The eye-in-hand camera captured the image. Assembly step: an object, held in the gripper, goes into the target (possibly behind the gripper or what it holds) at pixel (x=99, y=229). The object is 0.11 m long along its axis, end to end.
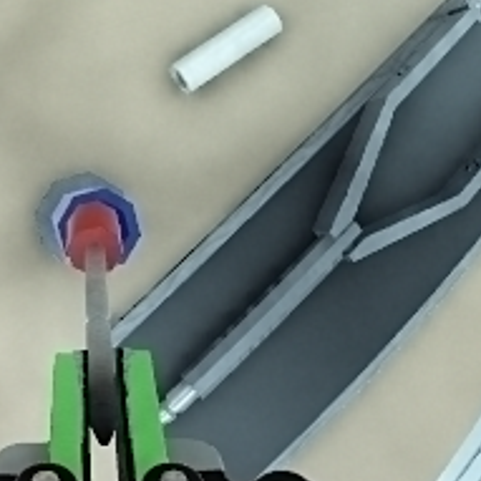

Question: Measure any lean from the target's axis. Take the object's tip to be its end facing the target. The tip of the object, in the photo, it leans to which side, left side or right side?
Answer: right
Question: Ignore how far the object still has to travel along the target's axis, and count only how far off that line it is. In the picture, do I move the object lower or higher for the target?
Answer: Move it lower in the picture.
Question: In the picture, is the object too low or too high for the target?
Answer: It's too high in the picture.
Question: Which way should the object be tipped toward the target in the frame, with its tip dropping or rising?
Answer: dropping
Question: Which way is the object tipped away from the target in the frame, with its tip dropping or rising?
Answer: rising
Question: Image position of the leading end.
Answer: (93, 224)
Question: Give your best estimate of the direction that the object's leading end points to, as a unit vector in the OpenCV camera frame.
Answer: [-0.09, -0.46, 0.88]
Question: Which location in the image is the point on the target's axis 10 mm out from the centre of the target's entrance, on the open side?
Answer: (102, 231)
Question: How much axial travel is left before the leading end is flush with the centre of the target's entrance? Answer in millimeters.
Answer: Can't tell exactly from nearly end-on: roughly 0 to 12 mm. A look from the side would settle it.
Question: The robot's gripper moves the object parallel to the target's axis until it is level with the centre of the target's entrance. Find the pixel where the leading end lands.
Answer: (92, 223)
